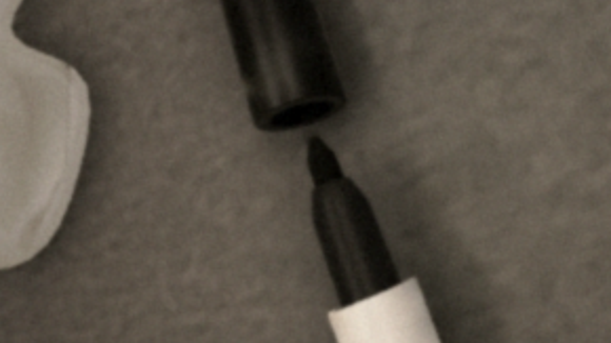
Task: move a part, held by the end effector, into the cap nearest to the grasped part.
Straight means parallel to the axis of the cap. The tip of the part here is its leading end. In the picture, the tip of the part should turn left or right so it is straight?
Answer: right

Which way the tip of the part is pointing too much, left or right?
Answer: It points too much to the left.

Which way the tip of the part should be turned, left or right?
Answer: It should be turned to the right.

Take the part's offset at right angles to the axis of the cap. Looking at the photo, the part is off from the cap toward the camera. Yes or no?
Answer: Yes

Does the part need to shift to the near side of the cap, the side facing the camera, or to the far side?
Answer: far
